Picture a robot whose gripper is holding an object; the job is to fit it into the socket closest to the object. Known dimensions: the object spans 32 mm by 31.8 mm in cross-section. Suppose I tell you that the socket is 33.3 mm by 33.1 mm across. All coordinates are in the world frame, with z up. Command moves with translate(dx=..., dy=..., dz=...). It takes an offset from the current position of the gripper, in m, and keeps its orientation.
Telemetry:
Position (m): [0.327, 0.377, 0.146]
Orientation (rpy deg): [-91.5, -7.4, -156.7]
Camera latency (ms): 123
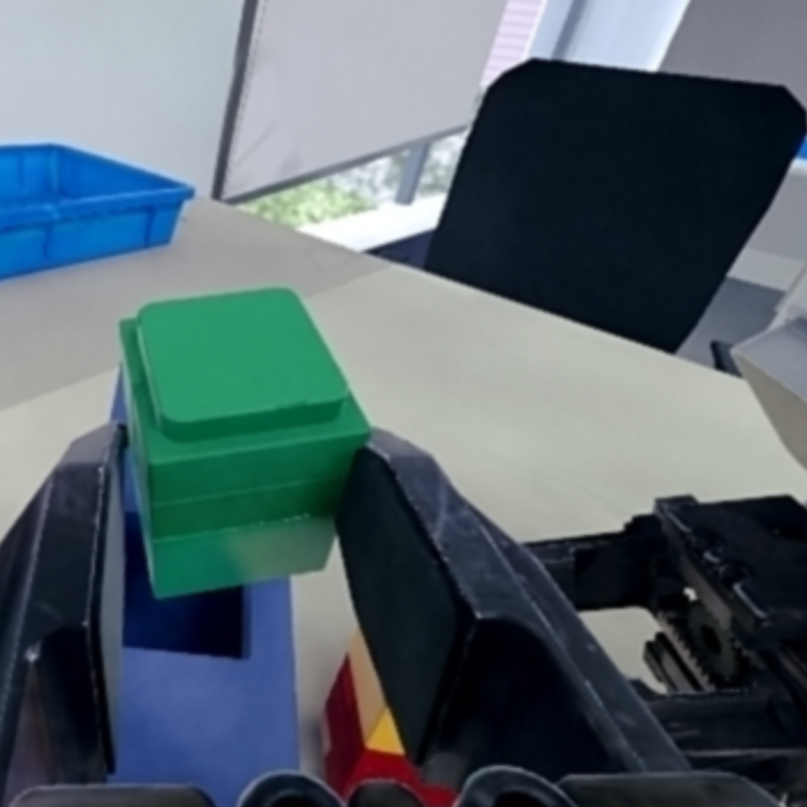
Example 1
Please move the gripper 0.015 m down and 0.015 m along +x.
translate(dx=0.015, dy=0.000, dz=-0.015)
